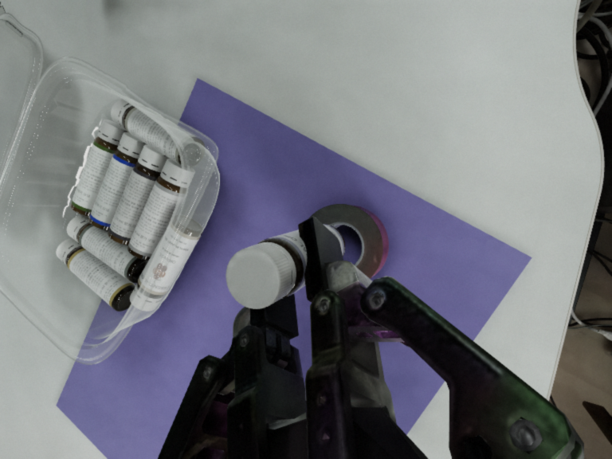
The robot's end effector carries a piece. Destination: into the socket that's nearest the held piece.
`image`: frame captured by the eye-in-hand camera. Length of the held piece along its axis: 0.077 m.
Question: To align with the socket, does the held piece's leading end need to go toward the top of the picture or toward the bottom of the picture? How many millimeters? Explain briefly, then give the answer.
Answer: Leading end at (324, 245), socket at (340, 247)
Gap along the axis ≈ 27.2 mm
Pushed straight in, it lands at (338, 242)
Its miss has a component of 5.5 px toward the top of the picture
Scale that way ≈ 1.68 px/mm
Offset = 5.5 / 1.68 = 3.3 mm
Final answer: down, 3.3 mm

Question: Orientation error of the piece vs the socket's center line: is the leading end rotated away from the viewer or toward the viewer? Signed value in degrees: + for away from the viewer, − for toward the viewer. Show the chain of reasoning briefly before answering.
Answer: If it were straight, the piece would be seen about 18° from end-on
It's seen about 21° from end-on
Its back end leans 21 - 18 = 3° away from the viewer, so its leading end points toward the viewer
Final answer: -3

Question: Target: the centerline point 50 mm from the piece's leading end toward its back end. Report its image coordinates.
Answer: (284, 263)

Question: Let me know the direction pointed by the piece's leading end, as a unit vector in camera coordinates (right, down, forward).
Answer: [0.37, -0.11, 0.92]

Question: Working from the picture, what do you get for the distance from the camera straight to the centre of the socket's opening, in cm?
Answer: 22.1 cm

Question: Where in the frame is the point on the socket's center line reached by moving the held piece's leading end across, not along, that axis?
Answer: (326, 251)
